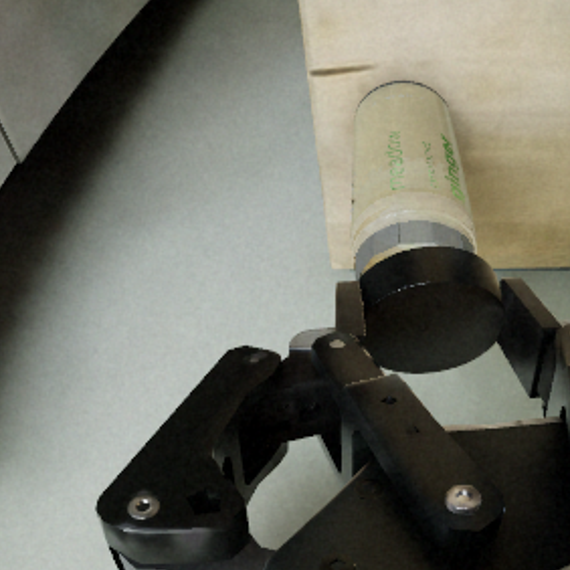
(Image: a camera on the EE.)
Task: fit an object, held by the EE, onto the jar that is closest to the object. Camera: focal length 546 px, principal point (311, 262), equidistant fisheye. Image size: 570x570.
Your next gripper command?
Tilt the object's rear end 4° left, pivoting on its leading end. Shift the object 2.7 mm left and 3.5 mm to the far side. Then slide it straight on.
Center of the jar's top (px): (416, 283)
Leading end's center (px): (425, 298)
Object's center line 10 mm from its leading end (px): (429, 323)
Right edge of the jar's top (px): (478, 278)
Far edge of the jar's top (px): (418, 320)
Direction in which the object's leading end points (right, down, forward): [0.01, -0.72, 0.69]
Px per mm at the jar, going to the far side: 1.9
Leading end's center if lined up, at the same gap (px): (417, 305)
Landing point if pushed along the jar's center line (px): (423, 276)
